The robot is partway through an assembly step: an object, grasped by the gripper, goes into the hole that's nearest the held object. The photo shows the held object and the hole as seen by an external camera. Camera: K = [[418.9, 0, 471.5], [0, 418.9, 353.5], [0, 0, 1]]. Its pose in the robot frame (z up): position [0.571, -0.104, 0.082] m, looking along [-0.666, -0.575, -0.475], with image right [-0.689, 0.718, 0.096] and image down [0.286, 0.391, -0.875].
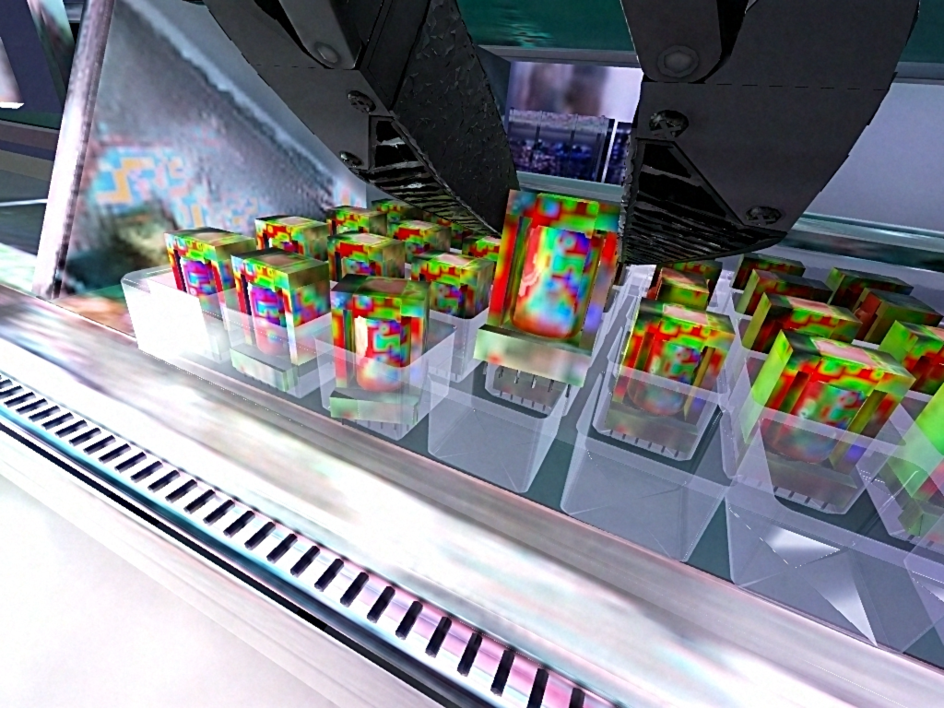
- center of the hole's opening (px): (506, 369)
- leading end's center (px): (534, 369)
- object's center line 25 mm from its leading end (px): (551, 294)
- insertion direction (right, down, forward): [-0.10, 0.87, 0.47]
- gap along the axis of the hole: 4 mm
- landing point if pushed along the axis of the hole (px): (532, 379)
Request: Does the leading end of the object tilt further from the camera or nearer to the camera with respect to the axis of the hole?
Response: nearer
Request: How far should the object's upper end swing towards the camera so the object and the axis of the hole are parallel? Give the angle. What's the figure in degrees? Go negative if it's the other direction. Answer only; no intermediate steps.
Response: 8.8
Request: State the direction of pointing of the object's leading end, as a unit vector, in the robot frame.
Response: [0.15, 0.06, -0.99]
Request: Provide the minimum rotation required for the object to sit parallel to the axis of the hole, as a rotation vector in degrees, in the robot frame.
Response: [-3, 8, 0]
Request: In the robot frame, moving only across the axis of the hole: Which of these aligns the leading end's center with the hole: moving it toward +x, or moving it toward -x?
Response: +x
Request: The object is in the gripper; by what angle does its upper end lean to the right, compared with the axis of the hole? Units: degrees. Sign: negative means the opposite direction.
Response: 1.9
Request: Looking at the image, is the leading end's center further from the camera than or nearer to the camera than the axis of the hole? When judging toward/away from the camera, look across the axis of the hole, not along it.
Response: nearer
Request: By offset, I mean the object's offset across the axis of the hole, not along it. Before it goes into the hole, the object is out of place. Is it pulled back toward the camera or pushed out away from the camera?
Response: Pulled back
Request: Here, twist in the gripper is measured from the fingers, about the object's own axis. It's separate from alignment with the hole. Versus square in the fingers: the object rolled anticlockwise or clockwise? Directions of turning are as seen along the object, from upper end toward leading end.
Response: anticlockwise
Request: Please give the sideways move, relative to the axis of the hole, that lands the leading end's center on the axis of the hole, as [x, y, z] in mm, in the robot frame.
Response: [2.1, -9.2, 0.0]
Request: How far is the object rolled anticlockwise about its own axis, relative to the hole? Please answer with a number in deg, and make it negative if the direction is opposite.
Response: 5.8
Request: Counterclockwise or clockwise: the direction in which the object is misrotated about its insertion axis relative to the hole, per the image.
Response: counterclockwise
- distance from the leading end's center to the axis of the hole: 9 mm
